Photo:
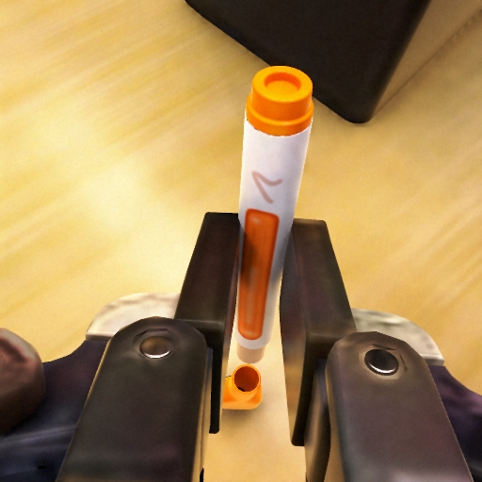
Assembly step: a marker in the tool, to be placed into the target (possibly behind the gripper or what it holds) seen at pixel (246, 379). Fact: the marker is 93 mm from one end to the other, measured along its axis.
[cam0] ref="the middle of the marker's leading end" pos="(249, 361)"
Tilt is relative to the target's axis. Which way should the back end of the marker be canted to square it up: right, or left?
It should be canted right.
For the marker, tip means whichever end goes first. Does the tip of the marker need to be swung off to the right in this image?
No.
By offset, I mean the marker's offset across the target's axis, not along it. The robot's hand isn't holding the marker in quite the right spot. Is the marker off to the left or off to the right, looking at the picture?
It's off to the left.
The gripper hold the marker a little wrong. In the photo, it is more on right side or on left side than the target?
Left side
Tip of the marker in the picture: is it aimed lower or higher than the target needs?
lower
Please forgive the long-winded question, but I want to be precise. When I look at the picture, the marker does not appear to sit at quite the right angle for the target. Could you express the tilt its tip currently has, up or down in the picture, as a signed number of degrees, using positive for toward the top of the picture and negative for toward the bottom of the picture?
-13°
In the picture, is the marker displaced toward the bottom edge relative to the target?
Yes
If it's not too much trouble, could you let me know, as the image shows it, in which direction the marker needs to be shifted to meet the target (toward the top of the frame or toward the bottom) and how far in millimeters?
Toward the top of the frame, 1.2 mm
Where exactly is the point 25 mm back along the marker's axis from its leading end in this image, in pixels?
(254, 319)
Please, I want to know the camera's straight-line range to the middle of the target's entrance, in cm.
18.5 cm
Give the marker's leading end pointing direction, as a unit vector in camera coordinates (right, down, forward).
[-0.04, 0.61, 0.79]
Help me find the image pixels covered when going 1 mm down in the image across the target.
2.9
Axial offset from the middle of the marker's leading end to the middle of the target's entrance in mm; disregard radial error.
Can't tell exactly when looking along the axis: about 27 to 47 mm. A look from the side would help.
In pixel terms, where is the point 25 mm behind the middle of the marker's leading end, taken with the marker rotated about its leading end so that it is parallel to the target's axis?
(259, 340)
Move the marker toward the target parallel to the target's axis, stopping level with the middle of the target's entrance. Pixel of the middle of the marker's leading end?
(238, 382)
